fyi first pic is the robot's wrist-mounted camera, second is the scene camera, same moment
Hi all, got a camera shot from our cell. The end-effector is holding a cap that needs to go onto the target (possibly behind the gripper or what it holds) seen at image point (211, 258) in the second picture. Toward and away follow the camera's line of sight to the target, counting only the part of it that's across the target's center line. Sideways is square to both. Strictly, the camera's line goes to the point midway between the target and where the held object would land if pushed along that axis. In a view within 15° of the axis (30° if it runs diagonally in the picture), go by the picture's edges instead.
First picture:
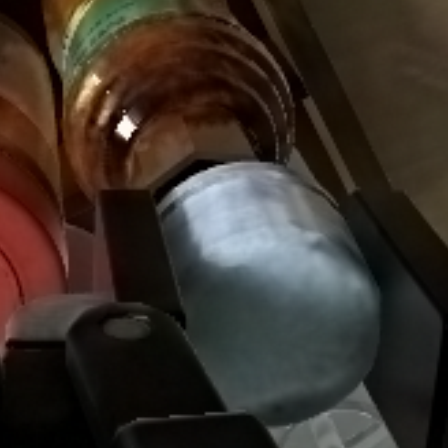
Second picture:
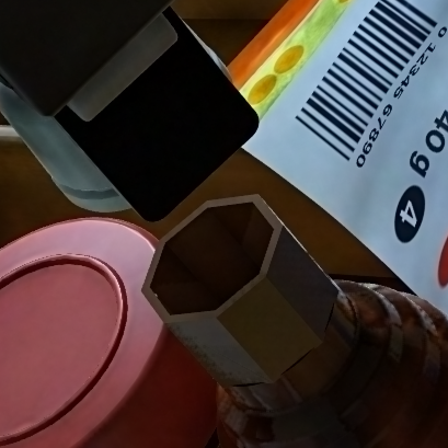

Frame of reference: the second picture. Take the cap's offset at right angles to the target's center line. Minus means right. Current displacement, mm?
-4.9 mm
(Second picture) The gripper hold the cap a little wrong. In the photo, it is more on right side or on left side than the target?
Right side
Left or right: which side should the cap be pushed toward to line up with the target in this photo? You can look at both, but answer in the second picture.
left
